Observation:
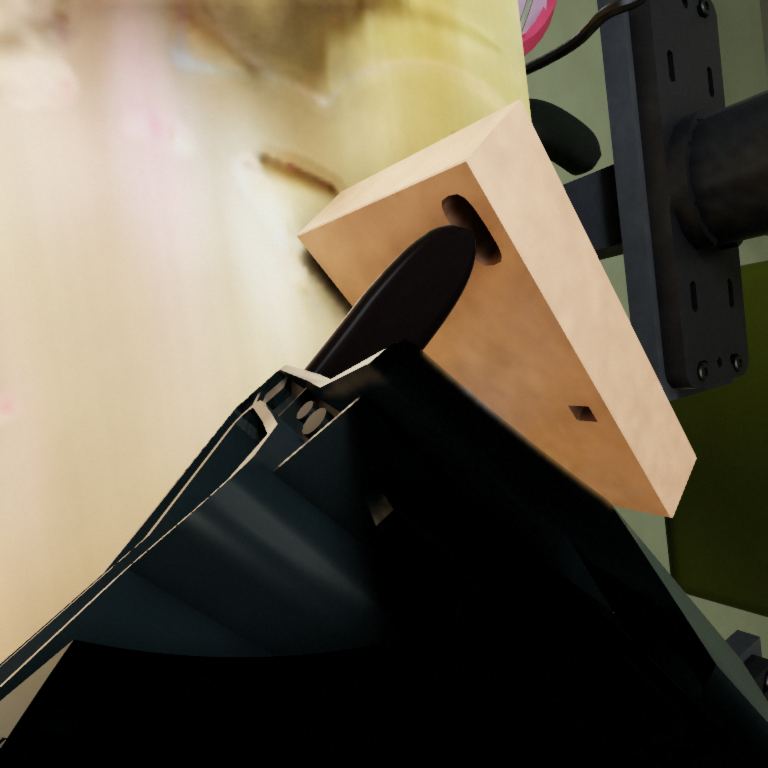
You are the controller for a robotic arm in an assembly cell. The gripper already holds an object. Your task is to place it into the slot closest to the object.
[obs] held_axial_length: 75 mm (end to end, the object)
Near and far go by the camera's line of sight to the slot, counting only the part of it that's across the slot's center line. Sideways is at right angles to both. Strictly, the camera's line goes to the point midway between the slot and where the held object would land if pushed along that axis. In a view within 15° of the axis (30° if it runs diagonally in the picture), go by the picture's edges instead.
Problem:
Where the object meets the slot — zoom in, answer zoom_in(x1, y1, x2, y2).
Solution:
zoom_in(330, 90, 680, 440)
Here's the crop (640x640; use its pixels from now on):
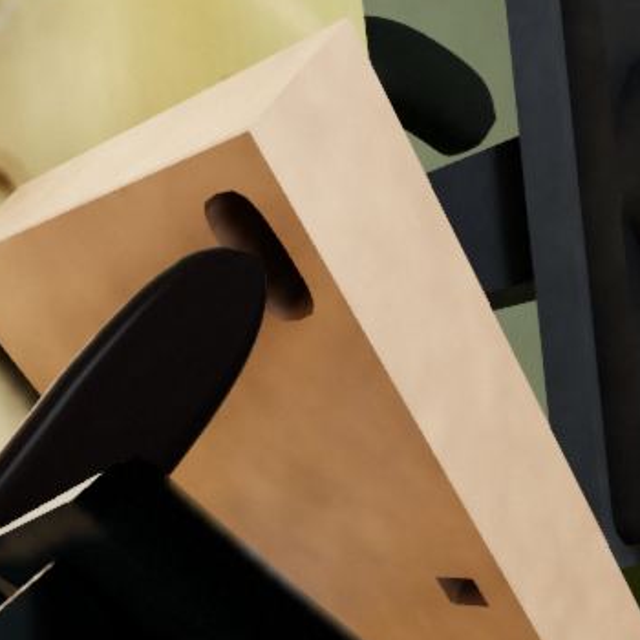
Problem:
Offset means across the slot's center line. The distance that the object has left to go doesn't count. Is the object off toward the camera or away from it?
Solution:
toward
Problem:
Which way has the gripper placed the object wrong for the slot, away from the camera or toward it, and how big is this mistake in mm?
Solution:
Toward the camera, 5.5 mm.
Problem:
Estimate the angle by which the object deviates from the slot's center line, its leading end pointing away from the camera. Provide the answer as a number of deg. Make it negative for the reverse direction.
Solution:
-9
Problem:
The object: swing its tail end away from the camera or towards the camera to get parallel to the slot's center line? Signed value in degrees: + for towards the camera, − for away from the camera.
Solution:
9
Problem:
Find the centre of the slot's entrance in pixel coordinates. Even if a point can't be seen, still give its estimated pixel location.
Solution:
[259, 259]
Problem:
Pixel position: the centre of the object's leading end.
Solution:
[248, 263]
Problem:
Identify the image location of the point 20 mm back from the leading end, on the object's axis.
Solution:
[138, 393]
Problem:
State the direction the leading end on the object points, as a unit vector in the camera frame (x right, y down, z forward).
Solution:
[0.61, -0.75, 0.26]
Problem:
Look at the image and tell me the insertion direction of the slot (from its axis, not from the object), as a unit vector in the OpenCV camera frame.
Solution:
[0.56, -0.72, 0.41]
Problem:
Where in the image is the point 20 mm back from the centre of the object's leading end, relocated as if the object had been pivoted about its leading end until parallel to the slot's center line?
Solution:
[149, 384]
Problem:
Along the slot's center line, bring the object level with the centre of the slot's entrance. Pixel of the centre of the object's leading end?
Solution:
[276, 227]
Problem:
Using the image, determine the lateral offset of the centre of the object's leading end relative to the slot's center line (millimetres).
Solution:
5.5
